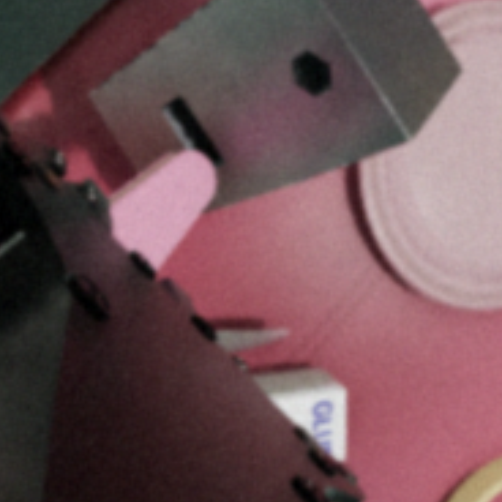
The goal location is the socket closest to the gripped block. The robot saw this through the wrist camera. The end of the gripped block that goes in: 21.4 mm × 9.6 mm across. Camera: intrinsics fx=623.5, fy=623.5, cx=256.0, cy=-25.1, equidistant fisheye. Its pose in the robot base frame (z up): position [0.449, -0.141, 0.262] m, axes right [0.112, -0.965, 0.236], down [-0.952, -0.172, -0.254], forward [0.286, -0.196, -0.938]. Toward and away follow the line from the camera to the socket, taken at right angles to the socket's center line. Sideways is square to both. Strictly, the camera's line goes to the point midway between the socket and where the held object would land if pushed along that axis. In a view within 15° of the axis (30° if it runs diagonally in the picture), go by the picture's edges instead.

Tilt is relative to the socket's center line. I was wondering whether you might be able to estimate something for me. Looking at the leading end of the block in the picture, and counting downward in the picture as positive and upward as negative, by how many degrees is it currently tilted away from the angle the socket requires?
-5°

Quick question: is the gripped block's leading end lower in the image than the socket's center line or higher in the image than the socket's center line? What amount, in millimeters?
lower, 8.3 mm

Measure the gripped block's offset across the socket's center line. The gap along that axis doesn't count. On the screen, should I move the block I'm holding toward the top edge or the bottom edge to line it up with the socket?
top

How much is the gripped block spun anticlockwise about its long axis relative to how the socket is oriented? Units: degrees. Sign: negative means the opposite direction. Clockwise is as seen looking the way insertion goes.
-9

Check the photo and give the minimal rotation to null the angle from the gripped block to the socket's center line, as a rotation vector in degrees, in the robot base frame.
[-3, 1, -4]

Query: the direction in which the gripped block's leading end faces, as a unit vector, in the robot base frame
[0.62, -0.58, -0.53]

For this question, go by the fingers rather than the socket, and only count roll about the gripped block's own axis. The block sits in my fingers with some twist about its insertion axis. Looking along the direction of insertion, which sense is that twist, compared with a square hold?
Clockwise

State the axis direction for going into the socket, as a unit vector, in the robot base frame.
[0.57, -0.65, -0.50]

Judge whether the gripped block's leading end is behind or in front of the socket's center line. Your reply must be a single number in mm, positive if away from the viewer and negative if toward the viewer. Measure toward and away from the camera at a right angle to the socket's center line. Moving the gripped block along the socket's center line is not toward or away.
-0.4
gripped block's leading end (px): [201, 163]
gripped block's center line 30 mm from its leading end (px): [138, 225]
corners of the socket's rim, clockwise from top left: [159, 108], [181, 95], [226, 163], [203, 173]
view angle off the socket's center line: 53 deg
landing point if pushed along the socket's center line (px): [210, 156]
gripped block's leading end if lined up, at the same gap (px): [183, 142]
